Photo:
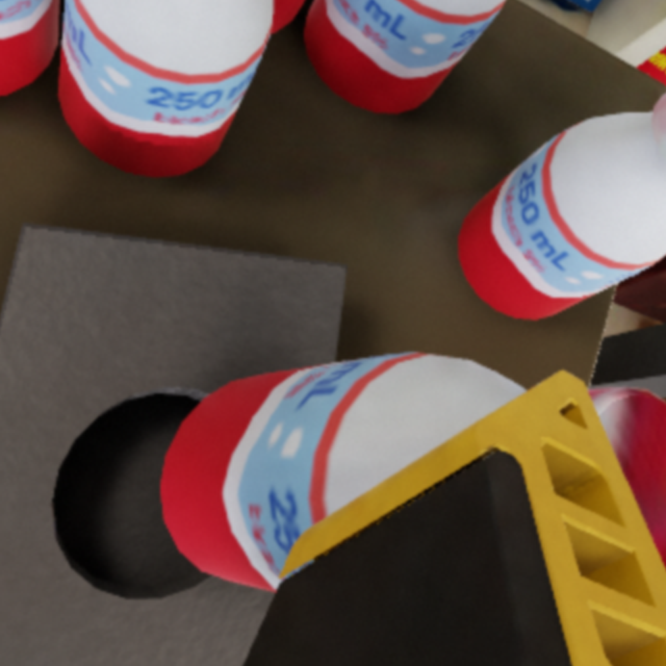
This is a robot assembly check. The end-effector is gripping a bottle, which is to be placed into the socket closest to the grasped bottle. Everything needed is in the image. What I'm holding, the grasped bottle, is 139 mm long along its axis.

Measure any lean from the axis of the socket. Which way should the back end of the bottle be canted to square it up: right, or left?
It should be canted left.

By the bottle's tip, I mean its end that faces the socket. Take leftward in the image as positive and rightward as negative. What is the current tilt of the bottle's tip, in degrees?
13°

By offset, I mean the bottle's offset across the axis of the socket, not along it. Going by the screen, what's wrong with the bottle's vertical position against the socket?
It's high

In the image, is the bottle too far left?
No

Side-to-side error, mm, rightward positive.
18.9 mm
